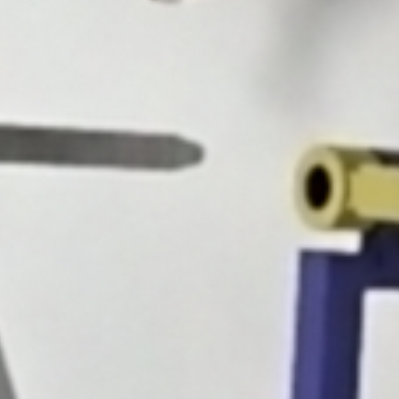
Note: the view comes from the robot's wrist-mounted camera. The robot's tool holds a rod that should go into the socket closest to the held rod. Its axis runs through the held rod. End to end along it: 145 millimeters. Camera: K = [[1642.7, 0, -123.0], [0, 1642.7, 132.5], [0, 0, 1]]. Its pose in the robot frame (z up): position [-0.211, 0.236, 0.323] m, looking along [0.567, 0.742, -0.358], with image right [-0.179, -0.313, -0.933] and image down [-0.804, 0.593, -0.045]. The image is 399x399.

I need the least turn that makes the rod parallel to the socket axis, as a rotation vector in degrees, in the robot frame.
[-4, 2, 0]
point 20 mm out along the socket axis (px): (210, 183)
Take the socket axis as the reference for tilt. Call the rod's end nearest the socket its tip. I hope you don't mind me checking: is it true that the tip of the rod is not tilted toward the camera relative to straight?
Yes
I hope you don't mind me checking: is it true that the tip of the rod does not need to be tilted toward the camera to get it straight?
No
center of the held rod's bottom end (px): (198, 154)
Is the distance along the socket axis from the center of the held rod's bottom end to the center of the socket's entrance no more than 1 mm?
no
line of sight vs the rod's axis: 54°
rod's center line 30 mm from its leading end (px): (31, 145)
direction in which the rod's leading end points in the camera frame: [0.90, 0.05, 0.43]
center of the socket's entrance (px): (317, 187)
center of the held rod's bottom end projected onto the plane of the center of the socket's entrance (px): (319, 159)
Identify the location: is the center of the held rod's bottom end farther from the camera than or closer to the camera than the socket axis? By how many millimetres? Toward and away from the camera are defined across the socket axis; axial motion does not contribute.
closer, 0.2 mm
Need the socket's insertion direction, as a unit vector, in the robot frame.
[0.00, 0.00, -1.00]
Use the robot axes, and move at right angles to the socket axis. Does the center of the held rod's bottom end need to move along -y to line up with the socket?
no
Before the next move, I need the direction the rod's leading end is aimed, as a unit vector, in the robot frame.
[0.04, 0.06, -1.00]
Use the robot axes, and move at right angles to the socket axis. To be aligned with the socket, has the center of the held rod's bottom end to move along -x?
yes
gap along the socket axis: 22.5 mm
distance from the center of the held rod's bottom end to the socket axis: 4.5 mm
